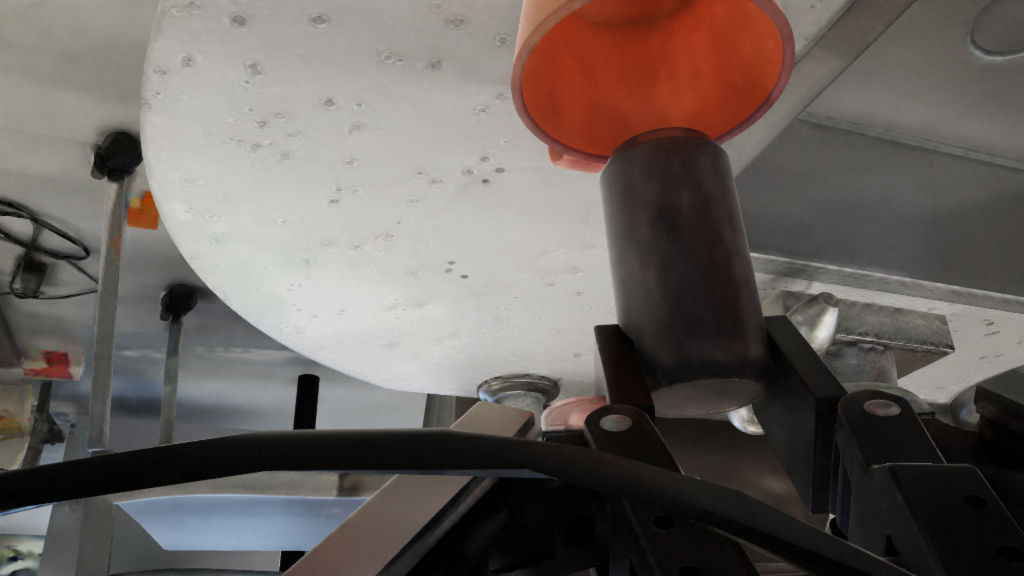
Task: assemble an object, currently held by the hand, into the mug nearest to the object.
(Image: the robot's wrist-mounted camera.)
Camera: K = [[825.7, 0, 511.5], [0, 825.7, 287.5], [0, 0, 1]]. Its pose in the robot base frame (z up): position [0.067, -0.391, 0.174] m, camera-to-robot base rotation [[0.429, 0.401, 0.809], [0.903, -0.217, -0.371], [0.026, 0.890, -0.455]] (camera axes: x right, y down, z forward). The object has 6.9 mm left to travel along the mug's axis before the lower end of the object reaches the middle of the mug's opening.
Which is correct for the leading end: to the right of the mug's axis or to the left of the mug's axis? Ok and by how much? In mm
0.2 mm right
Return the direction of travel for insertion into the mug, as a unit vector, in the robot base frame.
[0.00, 0.00, -1.00]
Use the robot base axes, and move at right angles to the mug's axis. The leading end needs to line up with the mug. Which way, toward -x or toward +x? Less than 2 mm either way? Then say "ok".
-x
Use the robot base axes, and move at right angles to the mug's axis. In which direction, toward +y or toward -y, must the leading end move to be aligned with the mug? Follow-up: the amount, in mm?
3.3 mm +y
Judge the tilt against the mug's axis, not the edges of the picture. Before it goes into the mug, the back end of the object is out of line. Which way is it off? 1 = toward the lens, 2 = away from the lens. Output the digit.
2
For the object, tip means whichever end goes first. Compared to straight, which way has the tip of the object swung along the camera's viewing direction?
Toward the camera
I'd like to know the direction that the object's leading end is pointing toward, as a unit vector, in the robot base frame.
[-0.03, -0.02, -1.00]
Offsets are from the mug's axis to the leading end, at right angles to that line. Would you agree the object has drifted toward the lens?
No
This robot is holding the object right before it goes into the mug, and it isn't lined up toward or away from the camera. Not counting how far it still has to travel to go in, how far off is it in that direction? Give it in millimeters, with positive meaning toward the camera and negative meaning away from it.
-16.9 mm
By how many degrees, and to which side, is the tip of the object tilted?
1.6° to the left
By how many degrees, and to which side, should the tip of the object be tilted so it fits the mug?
1.6° to the right
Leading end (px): [661, 159]
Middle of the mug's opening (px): [650, 85]
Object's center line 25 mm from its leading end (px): [678, 260]
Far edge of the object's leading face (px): [665, 189]
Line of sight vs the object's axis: 56.6 degrees
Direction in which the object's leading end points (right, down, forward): [-0.06, -0.90, 0.44]
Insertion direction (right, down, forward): [-0.03, -0.89, 0.46]
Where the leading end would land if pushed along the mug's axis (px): [658, 134]
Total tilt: 2.2 degrees
